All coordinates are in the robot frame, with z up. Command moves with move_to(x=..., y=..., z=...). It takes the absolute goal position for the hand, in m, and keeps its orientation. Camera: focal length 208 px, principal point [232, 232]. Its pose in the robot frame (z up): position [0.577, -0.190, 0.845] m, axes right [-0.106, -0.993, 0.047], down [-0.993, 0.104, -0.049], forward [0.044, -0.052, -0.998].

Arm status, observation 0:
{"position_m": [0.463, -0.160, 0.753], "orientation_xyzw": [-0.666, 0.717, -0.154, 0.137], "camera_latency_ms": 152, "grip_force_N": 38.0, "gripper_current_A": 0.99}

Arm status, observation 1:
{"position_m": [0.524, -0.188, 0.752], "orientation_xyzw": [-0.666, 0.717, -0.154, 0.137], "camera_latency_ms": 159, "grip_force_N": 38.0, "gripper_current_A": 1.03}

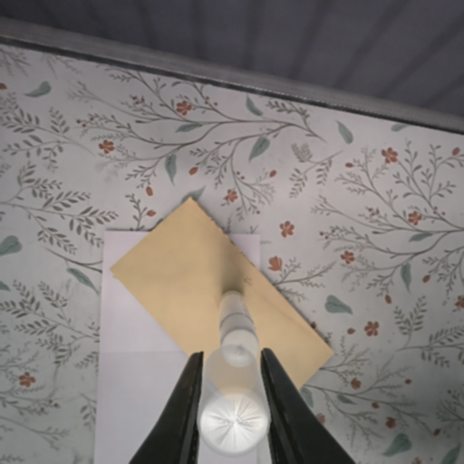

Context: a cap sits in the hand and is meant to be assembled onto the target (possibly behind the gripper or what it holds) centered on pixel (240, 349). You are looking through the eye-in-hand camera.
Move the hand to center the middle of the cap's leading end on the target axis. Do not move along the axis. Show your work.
Now at [0.524, -0.188, 0.752]
Move by [-0.003, -0.006, 0.000]
x: 0.524 - 0.003 = 0.521
y: -0.188 - 0.006 = -0.194
z: 0.752 + 0.000 = 0.752
Final answer: move_to(x=0.521, y=-0.194, z=0.752)
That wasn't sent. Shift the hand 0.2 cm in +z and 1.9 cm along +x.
move_to(x=0.543, y=-0.188, z=0.754)
